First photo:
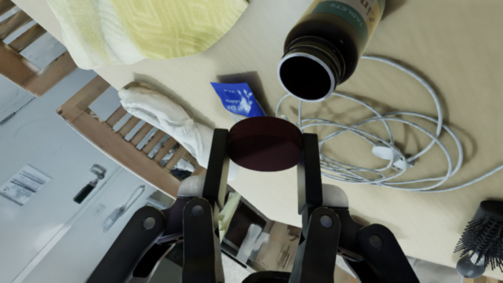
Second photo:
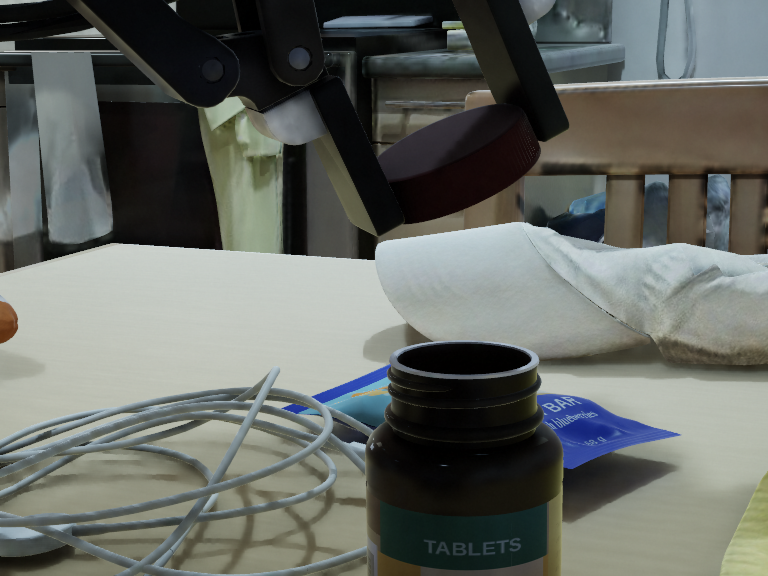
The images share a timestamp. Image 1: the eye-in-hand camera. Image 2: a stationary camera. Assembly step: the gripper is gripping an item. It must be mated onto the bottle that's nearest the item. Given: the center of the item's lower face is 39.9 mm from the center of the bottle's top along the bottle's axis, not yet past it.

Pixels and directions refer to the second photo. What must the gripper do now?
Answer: Tilt the item's back end 22° right and 12° farther from the camera, pivoting on its leading end. Move the item 12.3 mm closer to the camera. Then guide it straight on.
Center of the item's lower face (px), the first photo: (265, 139)
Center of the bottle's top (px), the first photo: (303, 79)
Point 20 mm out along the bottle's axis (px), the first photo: (289, 103)
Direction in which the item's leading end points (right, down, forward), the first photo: [0.08, -0.84, 0.53]
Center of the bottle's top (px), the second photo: (464, 357)
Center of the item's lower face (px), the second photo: (460, 181)
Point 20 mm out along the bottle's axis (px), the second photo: (464, 273)
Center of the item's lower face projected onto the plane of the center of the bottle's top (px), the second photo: (460, 345)
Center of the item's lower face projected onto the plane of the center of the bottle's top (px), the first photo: (295, 91)

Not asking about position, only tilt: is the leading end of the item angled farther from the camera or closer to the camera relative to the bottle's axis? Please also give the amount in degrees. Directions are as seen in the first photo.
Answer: Farther, 8°

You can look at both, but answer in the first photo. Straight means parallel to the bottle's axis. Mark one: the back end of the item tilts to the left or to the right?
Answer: right

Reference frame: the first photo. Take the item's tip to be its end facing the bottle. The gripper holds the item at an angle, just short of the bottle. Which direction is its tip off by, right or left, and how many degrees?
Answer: Left, 24 degrees
